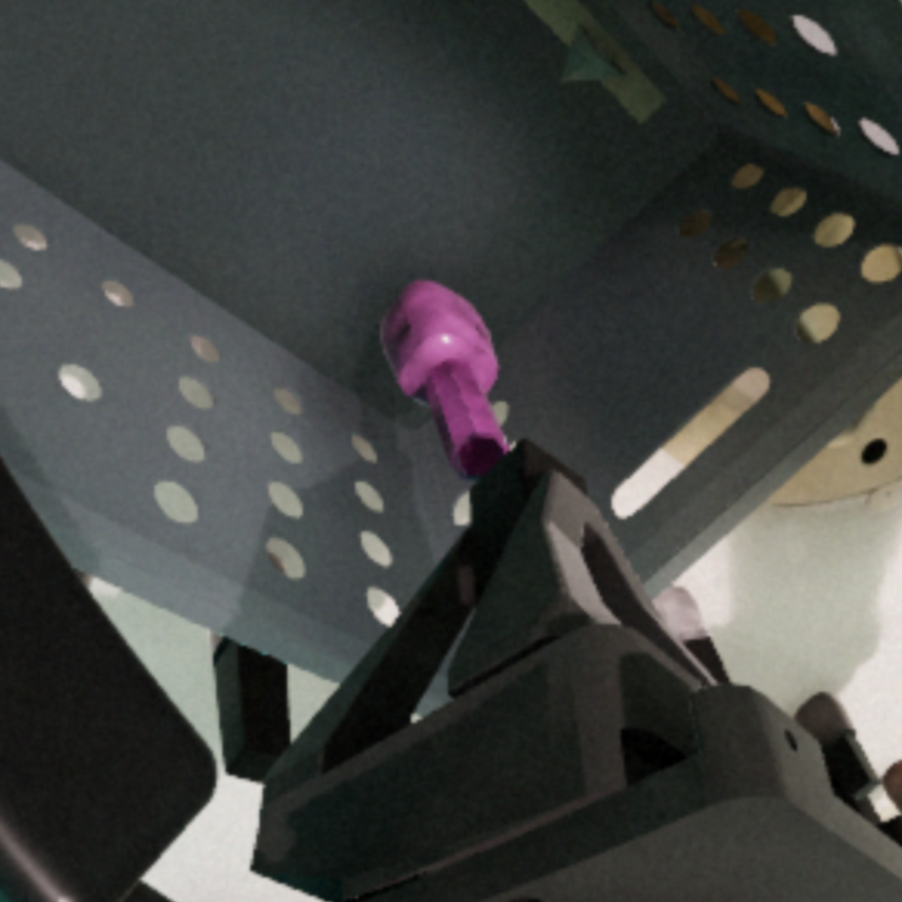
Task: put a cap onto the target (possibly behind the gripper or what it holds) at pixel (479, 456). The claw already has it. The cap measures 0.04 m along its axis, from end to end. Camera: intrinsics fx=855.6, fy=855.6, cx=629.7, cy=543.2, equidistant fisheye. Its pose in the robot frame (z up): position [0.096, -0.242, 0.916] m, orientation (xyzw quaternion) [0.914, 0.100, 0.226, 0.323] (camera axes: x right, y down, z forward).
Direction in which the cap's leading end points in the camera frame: [-0.11, -0.66, 0.75]
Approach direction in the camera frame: [-0.35, -0.63, 0.69]
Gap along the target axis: 20 mm
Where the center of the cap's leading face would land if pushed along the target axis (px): [506, 438]
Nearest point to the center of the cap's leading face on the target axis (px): [499, 506]
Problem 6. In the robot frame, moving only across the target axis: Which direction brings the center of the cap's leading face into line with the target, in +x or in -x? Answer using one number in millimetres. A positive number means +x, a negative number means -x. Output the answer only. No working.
-5
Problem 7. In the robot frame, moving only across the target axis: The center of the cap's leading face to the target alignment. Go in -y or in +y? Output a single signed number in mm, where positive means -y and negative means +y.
6
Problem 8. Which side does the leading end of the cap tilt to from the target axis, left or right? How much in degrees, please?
Right, 13.2°
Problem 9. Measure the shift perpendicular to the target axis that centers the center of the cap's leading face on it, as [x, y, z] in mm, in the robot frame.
[-5.3, -5.9, 0.0]
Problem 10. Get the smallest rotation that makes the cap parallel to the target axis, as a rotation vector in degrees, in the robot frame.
[-4, 13, 0]
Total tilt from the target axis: 13.9°
